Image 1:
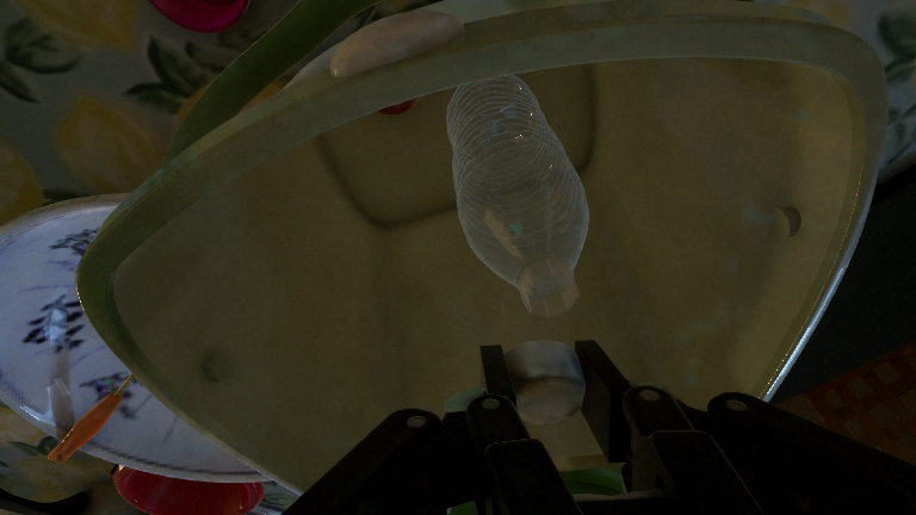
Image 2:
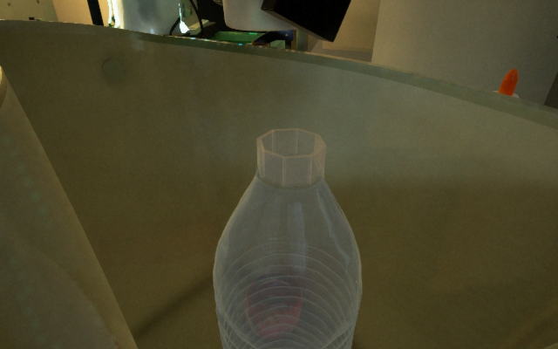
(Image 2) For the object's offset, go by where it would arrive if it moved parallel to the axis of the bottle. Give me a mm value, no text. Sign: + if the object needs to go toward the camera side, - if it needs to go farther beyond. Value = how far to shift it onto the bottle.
10
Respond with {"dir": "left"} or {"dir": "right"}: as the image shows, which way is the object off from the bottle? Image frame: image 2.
{"dir": "left"}
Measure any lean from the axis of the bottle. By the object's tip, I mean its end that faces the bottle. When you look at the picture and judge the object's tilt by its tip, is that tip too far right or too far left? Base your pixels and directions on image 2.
The tip is too far right.
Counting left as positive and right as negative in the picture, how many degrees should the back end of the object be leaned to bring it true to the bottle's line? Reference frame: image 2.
-2°
